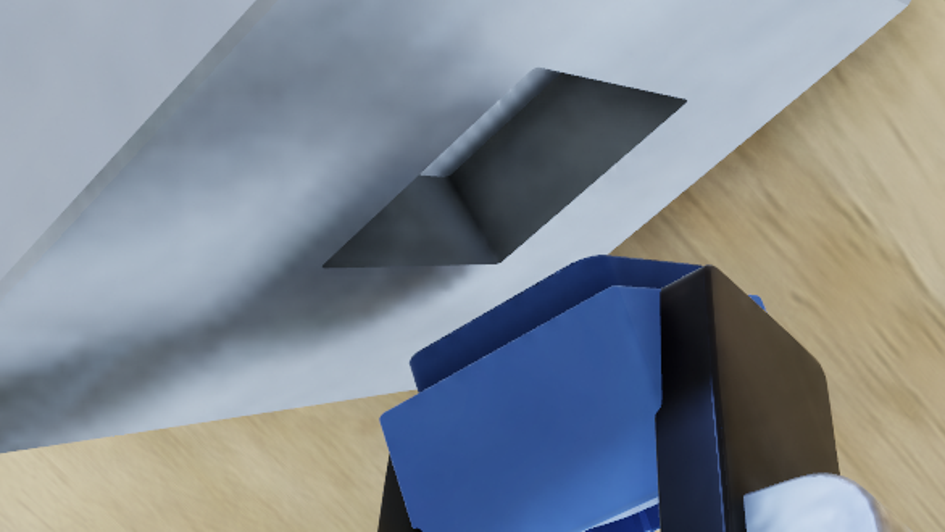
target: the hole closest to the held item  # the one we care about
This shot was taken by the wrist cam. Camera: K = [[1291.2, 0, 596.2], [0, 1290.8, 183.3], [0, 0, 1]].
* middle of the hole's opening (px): (514, 179)
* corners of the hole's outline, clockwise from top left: (318, 268), (535, 66), (689, 100), (499, 264)
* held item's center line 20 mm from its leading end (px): (626, 488)
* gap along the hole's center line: 14.6 mm
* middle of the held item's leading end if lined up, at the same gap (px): (581, 288)
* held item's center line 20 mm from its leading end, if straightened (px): (657, 472)
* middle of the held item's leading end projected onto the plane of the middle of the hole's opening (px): (497, 204)

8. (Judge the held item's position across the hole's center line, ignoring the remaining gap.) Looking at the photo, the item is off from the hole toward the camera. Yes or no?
No

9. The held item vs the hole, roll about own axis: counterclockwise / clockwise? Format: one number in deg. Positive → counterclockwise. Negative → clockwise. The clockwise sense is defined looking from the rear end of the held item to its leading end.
0

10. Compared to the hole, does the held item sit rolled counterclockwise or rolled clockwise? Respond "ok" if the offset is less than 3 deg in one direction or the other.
ok

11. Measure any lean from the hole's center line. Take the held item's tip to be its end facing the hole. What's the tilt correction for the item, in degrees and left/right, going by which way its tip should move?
10° left

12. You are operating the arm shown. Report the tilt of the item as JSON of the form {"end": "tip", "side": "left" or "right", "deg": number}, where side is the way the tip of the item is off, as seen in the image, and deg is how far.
{"end": "tip", "side": "right", "deg": 10}

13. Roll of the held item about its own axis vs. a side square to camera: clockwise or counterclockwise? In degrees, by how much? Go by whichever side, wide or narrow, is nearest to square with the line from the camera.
counterclockwise, 31 deg
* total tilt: 10 deg
